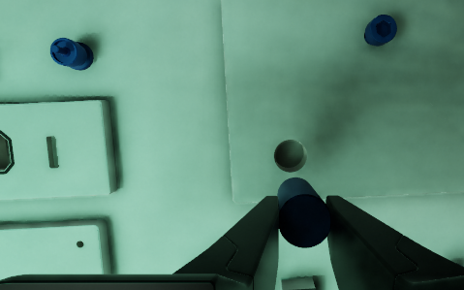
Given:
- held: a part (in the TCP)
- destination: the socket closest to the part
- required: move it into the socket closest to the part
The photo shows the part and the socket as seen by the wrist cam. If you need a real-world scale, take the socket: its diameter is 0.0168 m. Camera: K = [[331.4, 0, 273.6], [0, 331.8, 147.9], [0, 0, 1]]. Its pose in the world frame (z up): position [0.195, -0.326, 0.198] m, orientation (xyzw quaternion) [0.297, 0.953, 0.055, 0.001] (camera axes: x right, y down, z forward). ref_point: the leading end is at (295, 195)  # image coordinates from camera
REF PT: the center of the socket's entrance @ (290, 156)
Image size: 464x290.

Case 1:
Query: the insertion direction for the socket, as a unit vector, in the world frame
[0.00, 0.00, -1.00]

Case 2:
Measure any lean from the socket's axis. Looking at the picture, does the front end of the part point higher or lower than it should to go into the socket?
lower

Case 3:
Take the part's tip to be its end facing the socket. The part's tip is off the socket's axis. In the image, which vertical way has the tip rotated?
Down

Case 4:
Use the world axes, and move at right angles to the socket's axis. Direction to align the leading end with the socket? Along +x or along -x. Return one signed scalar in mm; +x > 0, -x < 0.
-8.0

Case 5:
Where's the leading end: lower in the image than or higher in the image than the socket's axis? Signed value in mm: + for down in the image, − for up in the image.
14.4

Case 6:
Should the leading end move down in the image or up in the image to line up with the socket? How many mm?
14.4 mm up

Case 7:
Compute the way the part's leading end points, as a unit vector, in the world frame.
[0.02, 0.09, -1.00]

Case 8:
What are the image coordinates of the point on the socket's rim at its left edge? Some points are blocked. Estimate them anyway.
(274, 156)

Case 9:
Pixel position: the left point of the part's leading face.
(277, 195)

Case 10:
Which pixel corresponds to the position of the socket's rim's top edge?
(290, 139)

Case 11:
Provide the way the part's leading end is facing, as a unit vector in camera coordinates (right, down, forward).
[0.01, -0.02, 1.00]

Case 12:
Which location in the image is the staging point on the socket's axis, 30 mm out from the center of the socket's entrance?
(296, 165)

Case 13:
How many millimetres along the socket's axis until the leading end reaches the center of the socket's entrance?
Can't tell exactly from nearly end-on: probably 18 to 36 mm. A side view would help.

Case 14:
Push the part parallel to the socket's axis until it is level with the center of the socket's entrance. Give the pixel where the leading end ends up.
(290, 183)

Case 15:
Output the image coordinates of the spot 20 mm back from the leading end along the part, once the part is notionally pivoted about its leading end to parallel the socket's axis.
(300, 208)

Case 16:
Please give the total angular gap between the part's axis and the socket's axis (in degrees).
6
